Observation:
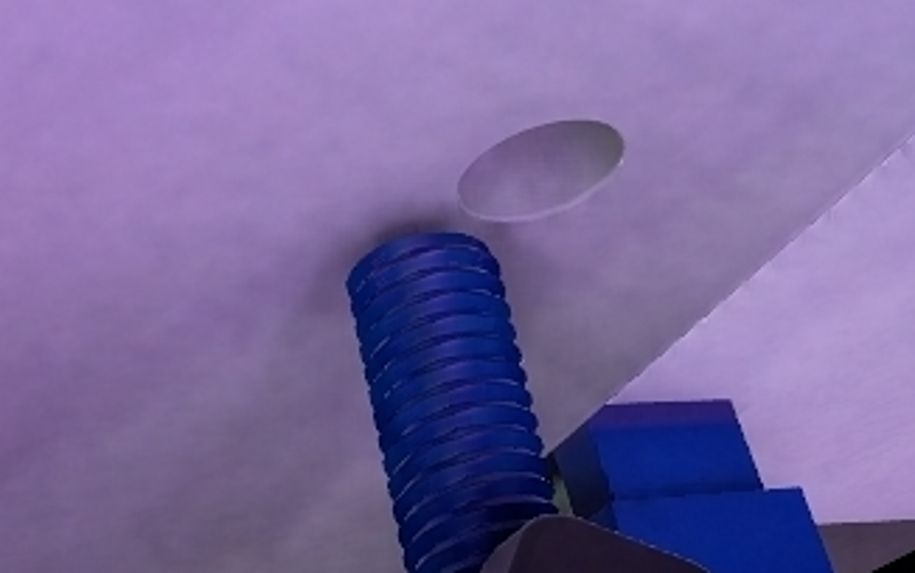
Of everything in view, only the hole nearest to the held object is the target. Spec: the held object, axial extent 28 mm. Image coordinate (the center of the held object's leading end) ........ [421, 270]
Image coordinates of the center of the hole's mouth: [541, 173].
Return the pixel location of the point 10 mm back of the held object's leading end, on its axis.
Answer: [463, 440]
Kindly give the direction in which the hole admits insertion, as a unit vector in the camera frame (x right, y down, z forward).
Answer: [-0.27, -0.87, 0.42]
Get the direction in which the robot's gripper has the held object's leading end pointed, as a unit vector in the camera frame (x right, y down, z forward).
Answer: [-0.21, -0.88, 0.43]
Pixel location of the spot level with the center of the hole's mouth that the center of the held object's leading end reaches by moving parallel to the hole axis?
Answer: [408, 229]
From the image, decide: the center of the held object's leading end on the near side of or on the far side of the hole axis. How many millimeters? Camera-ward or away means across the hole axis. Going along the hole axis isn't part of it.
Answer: 1.0 mm to the far side
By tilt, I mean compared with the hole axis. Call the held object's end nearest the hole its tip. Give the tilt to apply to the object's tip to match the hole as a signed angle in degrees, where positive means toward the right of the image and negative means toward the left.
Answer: -3°
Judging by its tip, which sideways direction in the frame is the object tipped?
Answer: Right
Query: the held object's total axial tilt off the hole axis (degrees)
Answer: 3
